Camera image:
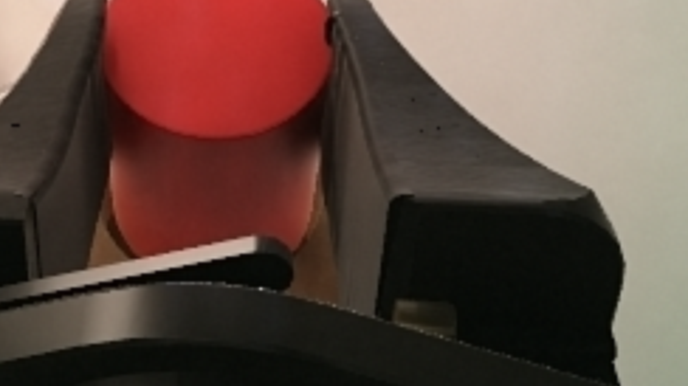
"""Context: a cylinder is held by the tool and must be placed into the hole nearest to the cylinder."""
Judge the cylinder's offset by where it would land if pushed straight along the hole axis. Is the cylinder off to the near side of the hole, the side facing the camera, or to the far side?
near
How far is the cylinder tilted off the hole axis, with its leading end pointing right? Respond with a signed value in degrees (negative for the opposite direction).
1
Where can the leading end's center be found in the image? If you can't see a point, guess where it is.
(212, 196)
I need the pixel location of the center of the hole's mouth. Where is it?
(208, 183)
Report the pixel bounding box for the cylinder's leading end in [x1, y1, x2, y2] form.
[113, 112, 312, 288]
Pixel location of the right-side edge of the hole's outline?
(322, 191)
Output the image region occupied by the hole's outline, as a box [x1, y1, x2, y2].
[96, 89, 322, 288]
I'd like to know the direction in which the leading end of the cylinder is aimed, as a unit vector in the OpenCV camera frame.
[0.04, 0.60, 0.80]
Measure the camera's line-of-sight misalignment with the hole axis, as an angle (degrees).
29
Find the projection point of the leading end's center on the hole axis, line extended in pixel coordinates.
(209, 178)
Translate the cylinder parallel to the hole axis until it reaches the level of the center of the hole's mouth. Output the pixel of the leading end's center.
(211, 202)
